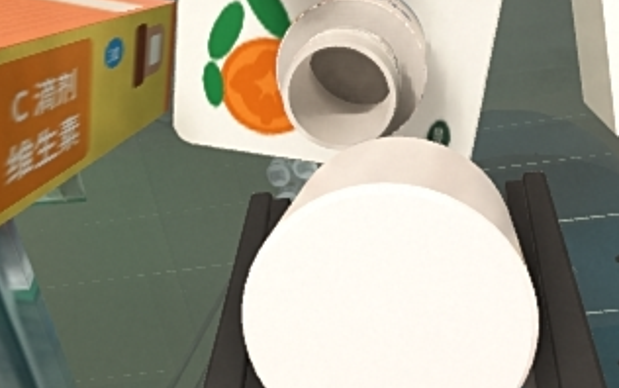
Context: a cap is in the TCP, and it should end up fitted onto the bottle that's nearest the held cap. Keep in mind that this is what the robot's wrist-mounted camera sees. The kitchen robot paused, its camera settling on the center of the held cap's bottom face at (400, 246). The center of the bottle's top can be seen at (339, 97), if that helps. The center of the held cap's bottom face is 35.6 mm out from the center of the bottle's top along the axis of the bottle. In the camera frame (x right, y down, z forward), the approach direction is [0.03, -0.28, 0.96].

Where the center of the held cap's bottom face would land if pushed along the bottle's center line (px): (405, 170)
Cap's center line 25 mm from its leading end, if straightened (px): (393, 337)
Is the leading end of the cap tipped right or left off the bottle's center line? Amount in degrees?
Right, 3°
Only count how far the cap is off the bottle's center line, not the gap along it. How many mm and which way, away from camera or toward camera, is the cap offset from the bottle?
13.5 mm away from the camera.
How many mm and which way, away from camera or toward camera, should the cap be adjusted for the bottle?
13.5 mm toward the camera.
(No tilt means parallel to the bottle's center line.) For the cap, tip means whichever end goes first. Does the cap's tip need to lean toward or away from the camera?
It needs to lean toward the camera.
